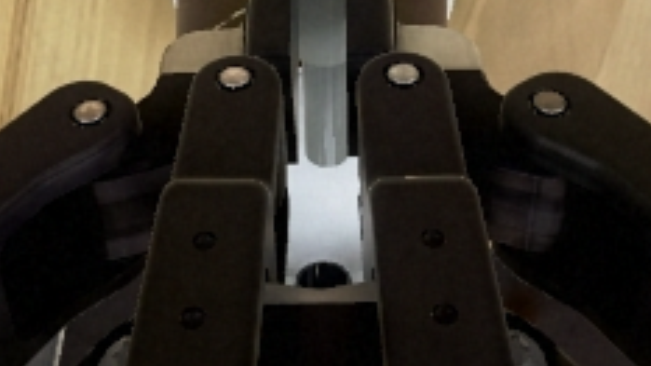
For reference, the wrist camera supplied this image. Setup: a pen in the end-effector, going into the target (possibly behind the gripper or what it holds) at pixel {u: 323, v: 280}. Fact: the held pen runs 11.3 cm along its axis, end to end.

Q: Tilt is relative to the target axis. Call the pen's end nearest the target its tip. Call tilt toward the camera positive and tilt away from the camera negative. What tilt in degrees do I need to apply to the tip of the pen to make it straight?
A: +11°
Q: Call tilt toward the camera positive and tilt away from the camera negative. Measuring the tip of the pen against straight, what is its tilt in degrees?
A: -11°
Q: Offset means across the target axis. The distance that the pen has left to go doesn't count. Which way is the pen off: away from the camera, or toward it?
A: toward
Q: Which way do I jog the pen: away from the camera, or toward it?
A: away
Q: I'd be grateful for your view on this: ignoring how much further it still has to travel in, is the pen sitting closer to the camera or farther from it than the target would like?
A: closer
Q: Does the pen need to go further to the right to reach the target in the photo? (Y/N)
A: N
